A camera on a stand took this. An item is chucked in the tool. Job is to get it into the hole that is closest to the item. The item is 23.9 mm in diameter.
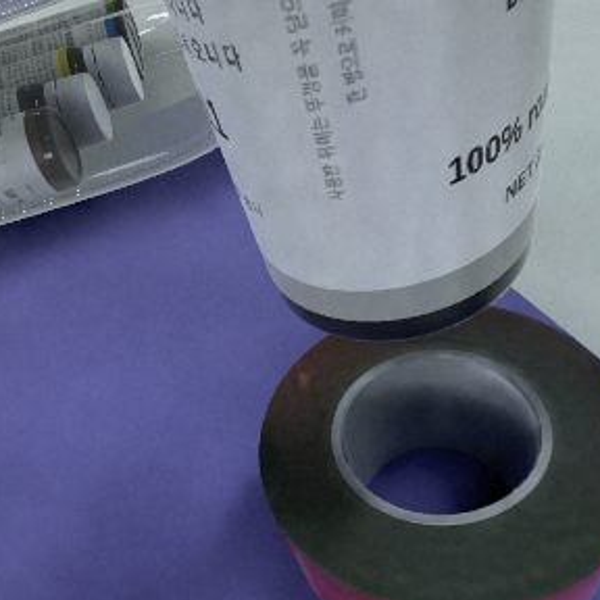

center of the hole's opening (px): (436, 427)
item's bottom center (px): (397, 254)
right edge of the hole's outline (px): (539, 425)
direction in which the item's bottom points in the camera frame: [0.27, 0.55, 0.79]
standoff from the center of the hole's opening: 32.7 mm
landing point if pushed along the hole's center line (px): (408, 444)
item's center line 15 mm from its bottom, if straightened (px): (388, 91)
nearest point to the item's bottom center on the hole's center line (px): (439, 232)
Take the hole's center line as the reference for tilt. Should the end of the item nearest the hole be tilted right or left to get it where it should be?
left
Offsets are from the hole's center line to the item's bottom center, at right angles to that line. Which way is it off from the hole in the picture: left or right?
Left
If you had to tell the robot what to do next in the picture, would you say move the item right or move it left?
I'd say move it right.
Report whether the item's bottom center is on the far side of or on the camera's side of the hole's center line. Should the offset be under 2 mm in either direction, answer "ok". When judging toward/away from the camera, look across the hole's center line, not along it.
camera's side
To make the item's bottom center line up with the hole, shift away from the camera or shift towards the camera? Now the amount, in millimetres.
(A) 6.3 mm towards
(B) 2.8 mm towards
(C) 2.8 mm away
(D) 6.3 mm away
C
